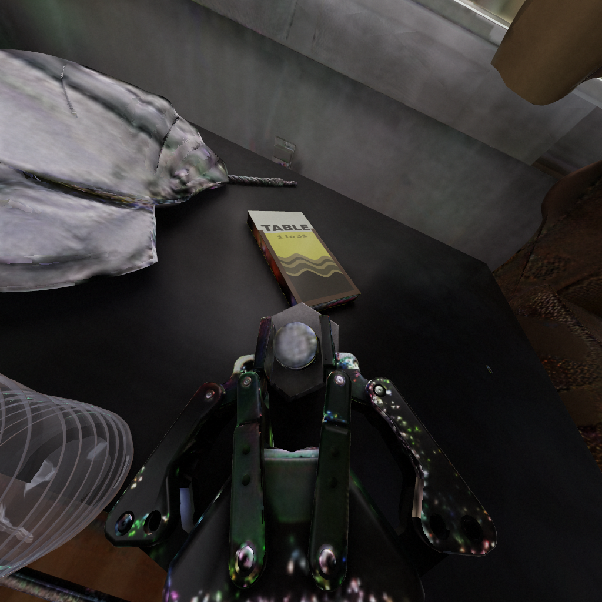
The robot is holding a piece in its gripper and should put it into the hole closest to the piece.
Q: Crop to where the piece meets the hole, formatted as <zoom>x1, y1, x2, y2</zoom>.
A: <zoom>260, 280, 360, 380</zoom>
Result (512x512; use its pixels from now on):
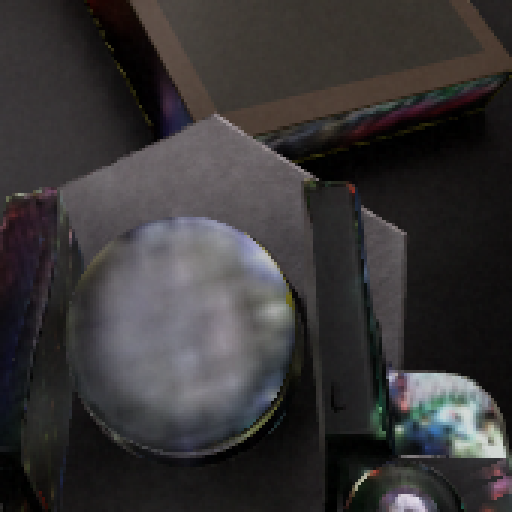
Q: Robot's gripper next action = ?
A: Tilt the piece's back end 5.0° left, pivoting on its leading end. Move the piece 1.1 mm left and 1.9 mm up in the image. Then push it straight in.
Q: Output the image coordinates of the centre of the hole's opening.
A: [187, 338]
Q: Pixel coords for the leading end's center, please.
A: [191, 348]
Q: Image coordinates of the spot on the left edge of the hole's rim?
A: [70, 341]
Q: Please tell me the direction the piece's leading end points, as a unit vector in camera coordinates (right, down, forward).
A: [0.07, 0.35, 0.93]
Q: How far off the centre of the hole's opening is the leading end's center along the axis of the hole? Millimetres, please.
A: Hard to tell from nearly end-on: probably 0 to 16 mm. A side view would settle it.
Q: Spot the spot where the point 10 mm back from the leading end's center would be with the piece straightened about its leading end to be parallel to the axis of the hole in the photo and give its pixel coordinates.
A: [177, 335]
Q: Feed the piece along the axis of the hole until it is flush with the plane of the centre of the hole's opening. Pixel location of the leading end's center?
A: [194, 351]
